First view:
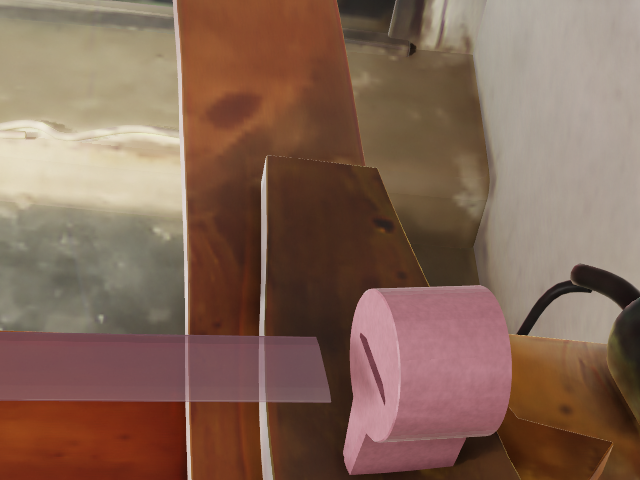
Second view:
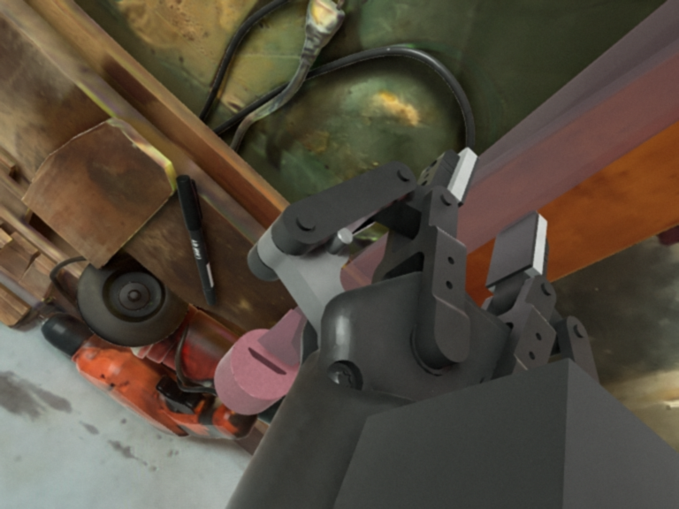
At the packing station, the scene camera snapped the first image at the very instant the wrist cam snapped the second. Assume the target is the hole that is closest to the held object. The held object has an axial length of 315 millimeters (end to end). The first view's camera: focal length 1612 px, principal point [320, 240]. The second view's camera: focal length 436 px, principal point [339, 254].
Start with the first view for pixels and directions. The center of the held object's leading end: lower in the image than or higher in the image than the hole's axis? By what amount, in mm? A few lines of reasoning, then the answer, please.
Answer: Leading end at [323, 367], hole at [373, 365]
Gap along the axis ≈ 21.0 mm
Pushed straight in, it lands at [374, 365]
Its miss has a component of 0.3 px down in the image
Scale that way ≈ 2.55 px/mm
Offset = 0.3 / 2.55 = 0.1 mm
Answer: 0.1 mm lower
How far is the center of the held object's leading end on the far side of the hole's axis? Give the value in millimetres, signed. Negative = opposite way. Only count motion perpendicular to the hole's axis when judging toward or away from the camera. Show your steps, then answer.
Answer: The first view: leading end at [323, 367], hole at [373, 365]
The second view: leading end at [274, 353], hole at [266, 362]
Let g be the gap along the axis, d the offset away from the first view's camera, and s the offset downward in the first view
s ≈ 0.1 mm
In the first view it looks 19.3 mm out along the axis: 0.95 g + 0.32 d = 19.3
In the second view it looks 8.8 mm out along the axis: 0.49 g + 0.77 d + 0.42 s = 8.8
Solving: g = 21.0 mm, d = -2.0 mm
Answer: -2.0
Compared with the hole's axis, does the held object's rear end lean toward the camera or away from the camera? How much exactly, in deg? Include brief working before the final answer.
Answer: If it were straight, the held object would be seen about 73° from end-on
It's seen about 75° from end-on
Its rear end leans 75 - 73 = 2° away from the camera, so its leading end points toward the camera
Answer: 2 degrees away
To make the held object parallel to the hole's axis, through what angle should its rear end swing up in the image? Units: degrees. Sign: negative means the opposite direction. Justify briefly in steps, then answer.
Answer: Leading end at [323, 367]
50 mm back along its center line: [196, 366]
If it were straight, that would be at [197, 373]
The difference has a component of 7.2 px up in the image
At about 2.64 px/mm, that's 7.2 / 2.64 = 2.7 mm
Its rear end leans asin(2.7 / 50) = 3° that way, so its leading end points down in the image
Answer: -3
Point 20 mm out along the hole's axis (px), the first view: [324, 367]
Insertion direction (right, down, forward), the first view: [0.96, -0.02, 0.29]
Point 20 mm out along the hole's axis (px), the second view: [276, 353]
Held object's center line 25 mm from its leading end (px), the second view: [288, 343]
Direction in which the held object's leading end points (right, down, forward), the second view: [-0.54, 0.47, 0.70]
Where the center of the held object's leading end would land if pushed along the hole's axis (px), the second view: [264, 362]
